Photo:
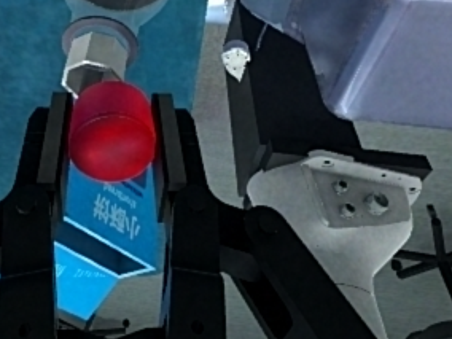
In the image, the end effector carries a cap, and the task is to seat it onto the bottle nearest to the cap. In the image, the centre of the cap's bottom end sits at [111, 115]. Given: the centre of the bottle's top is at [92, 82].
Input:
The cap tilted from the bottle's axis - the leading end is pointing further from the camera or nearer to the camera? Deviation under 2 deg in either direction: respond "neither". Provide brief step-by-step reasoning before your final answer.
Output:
Leading end at [111, 115]
10 mm back along its center line: [112, 132]
If it were straight, that would be at [108, 138]
The difference has a component of 5.5 px nearer to the camera
At about 1.67 px/mm, that's 5.5 / 1.67 = 3.3 mm
Its back end leans asin(3.3 / 10) = 19° that way, so its leading end points further from the camera
Final answer: Further
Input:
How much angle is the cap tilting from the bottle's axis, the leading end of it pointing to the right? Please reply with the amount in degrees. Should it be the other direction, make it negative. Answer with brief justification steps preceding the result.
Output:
Leading end at [111, 115]
10 mm back along its center line: [112, 132]
If it were straight, that would be at [108, 138]
The difference has a component of 2.6 px to the right
At about 2.83 px/mm, that's 2.6 / 2.83 = 0.9 mm
Its back end leans asin(0.9 / 10) = 5° that way, so its leading end points to the left
Final answer: -5
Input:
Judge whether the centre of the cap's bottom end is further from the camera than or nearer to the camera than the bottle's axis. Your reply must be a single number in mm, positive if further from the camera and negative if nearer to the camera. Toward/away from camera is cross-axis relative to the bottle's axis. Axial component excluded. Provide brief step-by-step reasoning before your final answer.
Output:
Leading end at [111, 115], bottle at [92, 82]
Gap along the axis ≈ 11.2 mm
Pushed straight on, it lands at [115, 92]
Its miss has a component of 5.7 px further from the camera
Scale that way ≈ 1.69 px/mm
Offset = 5.7 / 1.69 = 3.4 mm
Final answer: 3.4
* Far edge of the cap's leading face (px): [106, 148]
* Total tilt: 20 deg
